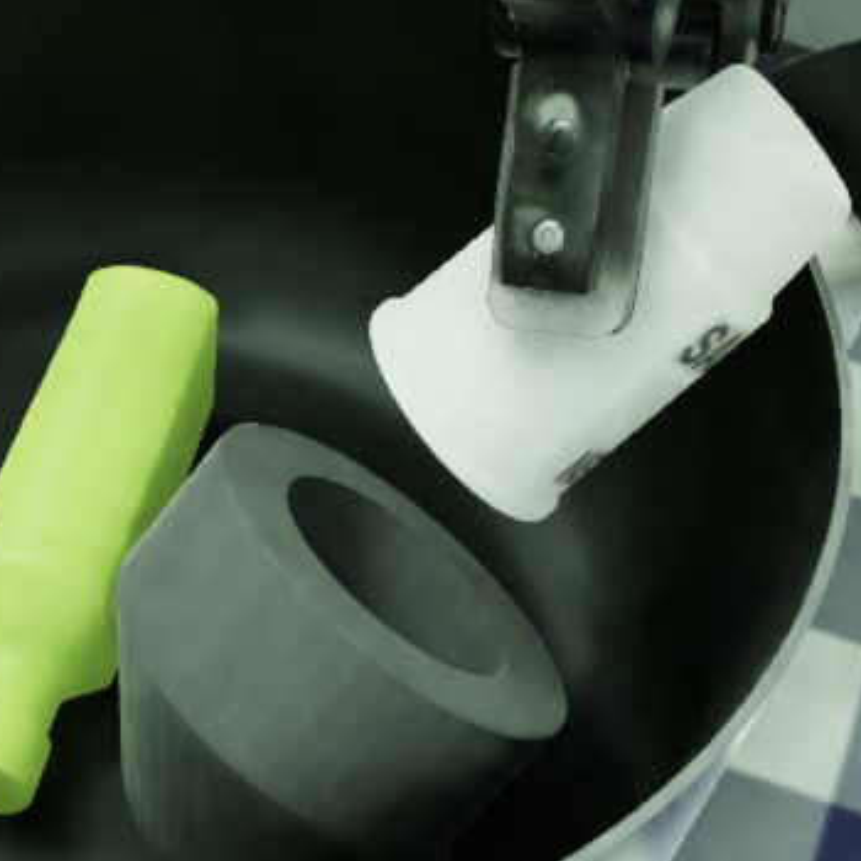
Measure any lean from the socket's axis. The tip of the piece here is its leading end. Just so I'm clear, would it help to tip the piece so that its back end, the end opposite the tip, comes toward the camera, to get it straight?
No
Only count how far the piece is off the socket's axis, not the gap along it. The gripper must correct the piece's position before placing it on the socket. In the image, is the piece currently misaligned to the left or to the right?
To the left
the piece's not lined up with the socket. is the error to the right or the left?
to the left
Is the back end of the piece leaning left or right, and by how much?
Right, 10°
